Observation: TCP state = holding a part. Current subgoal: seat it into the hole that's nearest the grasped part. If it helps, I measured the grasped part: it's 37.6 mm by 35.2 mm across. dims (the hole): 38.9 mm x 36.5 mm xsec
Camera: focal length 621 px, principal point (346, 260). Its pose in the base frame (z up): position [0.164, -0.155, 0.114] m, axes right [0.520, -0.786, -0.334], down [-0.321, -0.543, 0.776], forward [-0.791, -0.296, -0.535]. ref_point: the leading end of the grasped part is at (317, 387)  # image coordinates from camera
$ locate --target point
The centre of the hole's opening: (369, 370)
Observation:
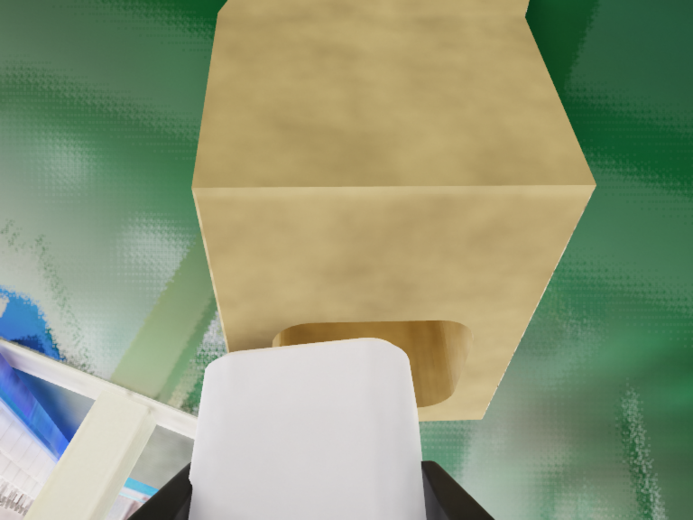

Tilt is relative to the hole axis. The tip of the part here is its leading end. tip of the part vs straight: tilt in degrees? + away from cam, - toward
+2°
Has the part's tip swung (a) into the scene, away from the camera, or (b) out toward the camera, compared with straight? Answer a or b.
a
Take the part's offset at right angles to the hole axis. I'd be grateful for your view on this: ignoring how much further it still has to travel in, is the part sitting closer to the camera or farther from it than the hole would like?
closer
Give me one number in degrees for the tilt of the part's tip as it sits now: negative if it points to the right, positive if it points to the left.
-2°
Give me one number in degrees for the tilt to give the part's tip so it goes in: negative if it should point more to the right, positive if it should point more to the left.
+2°
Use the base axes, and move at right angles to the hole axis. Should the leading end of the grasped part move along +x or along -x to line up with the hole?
+x
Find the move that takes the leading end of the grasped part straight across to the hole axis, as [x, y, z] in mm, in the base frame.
[3.0, -10.2, -3.9]
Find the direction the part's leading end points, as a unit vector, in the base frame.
[-0.28, 0.23, -0.93]
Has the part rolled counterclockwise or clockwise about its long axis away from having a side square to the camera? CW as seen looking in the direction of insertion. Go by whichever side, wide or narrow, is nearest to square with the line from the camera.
counterclockwise
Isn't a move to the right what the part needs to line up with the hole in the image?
Yes
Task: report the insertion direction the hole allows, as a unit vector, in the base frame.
[-0.27, 0.28, -0.92]
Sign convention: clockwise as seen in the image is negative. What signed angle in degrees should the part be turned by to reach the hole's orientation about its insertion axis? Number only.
-11
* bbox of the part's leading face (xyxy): [198, 328, 416, 433]
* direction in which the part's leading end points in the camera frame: [-0.02, -0.76, 0.65]
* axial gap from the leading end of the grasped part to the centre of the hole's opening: 5.0 mm
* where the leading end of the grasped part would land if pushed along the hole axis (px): (316, 365)
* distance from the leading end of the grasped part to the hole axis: 11.3 mm
